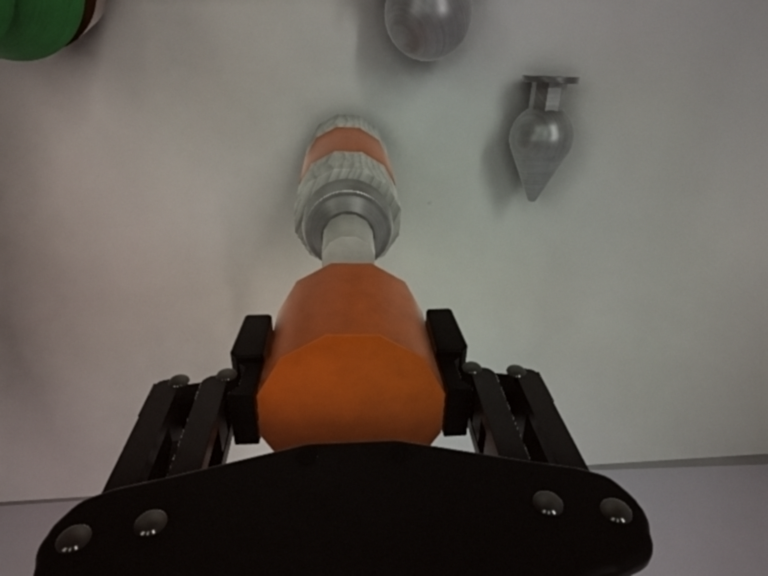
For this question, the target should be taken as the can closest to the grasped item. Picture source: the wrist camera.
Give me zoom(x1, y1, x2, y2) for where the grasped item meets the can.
zoom(140, 170, 500, 530)
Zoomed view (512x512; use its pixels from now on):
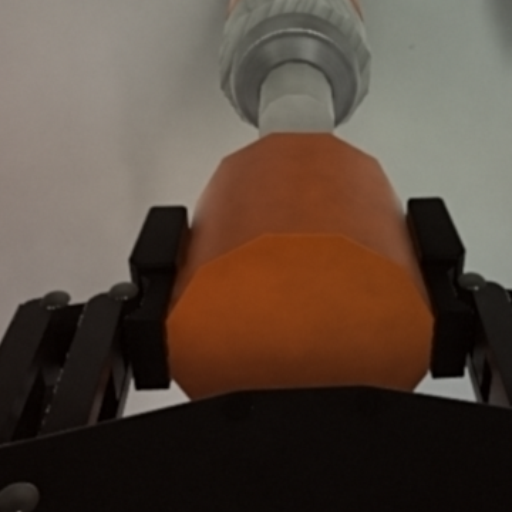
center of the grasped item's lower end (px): [299, 225]
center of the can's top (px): [296, 129]
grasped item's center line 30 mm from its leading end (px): [300, 311]
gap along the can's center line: 30.2 mm
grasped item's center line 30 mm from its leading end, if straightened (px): [301, 324]
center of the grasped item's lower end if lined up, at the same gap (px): [297, 198]
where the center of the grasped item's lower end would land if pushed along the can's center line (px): [298, 153]
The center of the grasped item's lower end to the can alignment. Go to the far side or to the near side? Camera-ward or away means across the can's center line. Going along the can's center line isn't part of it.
near side
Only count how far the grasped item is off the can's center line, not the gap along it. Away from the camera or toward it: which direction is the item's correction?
Toward the camera.
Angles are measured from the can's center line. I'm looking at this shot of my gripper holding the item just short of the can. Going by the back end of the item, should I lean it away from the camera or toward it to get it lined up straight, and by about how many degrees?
Away from the camera, 6°
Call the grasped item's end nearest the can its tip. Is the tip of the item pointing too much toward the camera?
No
